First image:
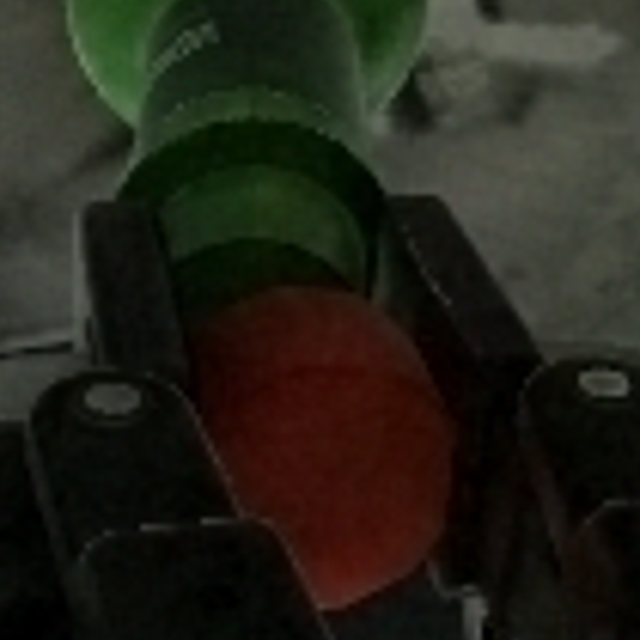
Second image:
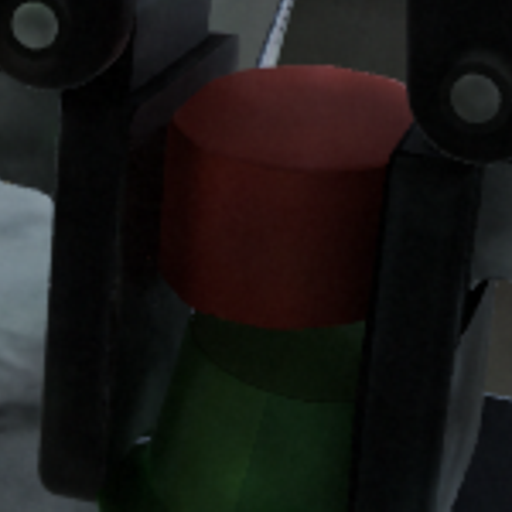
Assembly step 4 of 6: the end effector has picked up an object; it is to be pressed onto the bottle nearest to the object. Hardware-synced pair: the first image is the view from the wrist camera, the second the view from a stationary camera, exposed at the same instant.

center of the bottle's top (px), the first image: (251, 340)
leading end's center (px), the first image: (290, 408)
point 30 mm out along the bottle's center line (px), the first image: (246, 561)
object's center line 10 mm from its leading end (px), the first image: (312, 466)
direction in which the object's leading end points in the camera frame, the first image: [-0.02, -0.38, 0.92]
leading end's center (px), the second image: (295, 261)
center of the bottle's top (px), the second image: (306, 336)
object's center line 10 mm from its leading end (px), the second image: (303, 158)
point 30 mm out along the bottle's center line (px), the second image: (399, 15)
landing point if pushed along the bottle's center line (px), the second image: (283, 304)
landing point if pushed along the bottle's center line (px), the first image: (290, 380)
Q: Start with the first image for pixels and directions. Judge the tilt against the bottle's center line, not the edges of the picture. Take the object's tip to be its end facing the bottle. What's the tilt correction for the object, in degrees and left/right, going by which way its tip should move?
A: 10° right
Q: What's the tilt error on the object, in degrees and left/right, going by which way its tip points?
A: 10° left
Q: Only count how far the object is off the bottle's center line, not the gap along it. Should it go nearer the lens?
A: Yes
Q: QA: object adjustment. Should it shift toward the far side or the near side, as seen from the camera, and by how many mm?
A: Near side, 4.2 mm
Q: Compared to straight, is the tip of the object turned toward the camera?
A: No
